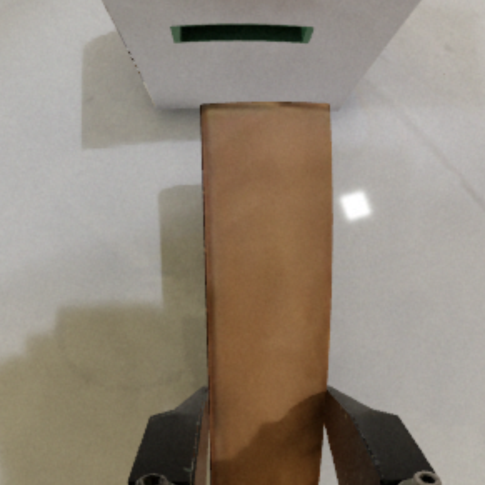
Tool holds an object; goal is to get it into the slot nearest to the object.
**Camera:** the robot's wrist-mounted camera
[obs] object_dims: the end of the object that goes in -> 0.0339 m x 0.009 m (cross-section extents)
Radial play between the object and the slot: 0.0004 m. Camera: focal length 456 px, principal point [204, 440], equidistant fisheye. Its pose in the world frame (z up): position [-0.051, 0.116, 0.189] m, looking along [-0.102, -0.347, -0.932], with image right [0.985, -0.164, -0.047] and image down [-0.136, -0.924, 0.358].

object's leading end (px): [264, 104]
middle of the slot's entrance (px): [242, 32]
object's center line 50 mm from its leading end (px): [268, 280]
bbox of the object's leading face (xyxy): [200, 99, 330, 111]
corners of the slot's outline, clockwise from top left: [177, 26], [307, 27], [302, 42], [180, 42]
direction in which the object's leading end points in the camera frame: [-0.03, -0.91, -0.41]
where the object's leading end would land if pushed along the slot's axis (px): [260, 32]
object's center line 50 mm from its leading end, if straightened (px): [267, 281]
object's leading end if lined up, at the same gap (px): [244, 104]
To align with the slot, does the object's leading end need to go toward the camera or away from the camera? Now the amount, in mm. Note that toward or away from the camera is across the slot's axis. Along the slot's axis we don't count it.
away, 0.2 mm
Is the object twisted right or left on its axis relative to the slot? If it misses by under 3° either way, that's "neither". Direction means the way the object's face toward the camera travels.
neither
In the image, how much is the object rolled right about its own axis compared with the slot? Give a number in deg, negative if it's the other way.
2
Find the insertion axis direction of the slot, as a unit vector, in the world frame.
[0.15, 0.99, 0.00]
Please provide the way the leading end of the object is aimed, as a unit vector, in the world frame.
[0.14, 0.99, 0.06]
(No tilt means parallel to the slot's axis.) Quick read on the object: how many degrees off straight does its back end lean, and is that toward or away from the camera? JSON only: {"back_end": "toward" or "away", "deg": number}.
{"back_end": "away", "deg": 3}
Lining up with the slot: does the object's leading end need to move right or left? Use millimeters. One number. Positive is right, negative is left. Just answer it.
-5.2
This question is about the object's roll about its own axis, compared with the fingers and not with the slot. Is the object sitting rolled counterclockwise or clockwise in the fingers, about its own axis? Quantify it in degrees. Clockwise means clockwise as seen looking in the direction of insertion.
clockwise, 2°
